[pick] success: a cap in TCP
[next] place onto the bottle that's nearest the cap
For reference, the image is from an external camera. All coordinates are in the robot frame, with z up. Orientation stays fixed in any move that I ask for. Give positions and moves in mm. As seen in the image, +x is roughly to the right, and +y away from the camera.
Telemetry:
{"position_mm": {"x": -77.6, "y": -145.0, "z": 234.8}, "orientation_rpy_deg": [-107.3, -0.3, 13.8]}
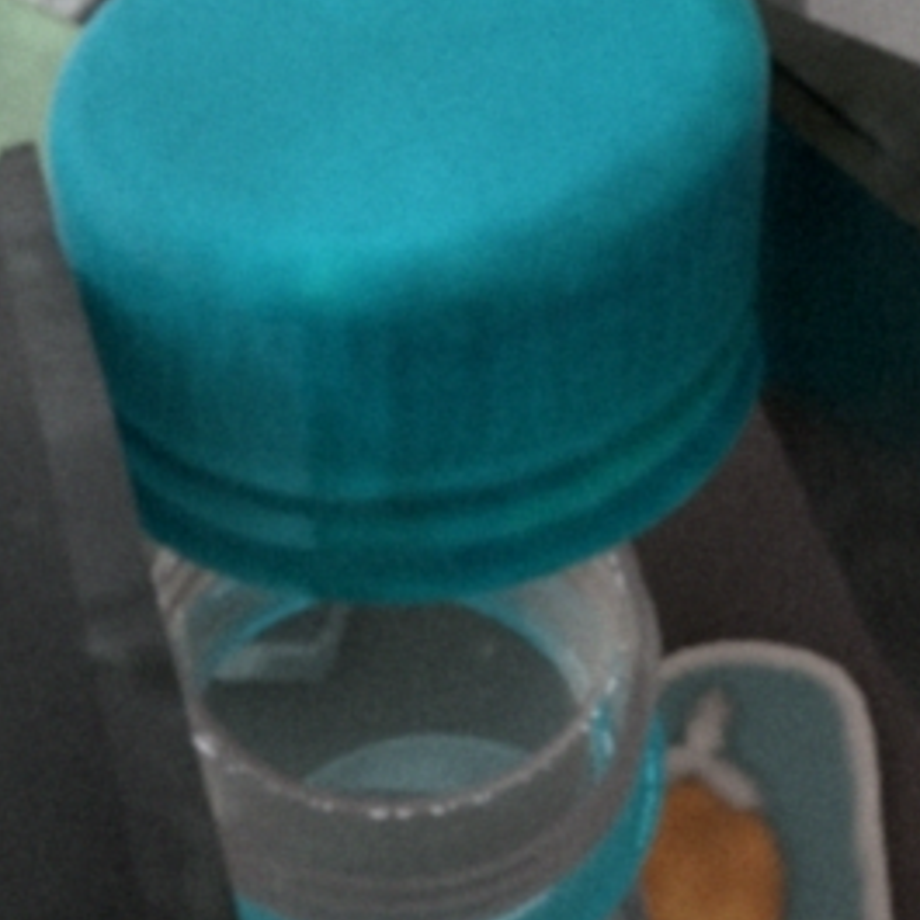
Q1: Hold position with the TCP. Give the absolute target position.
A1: {"x": -77.6, "y": -145.0, "z": 234.8}
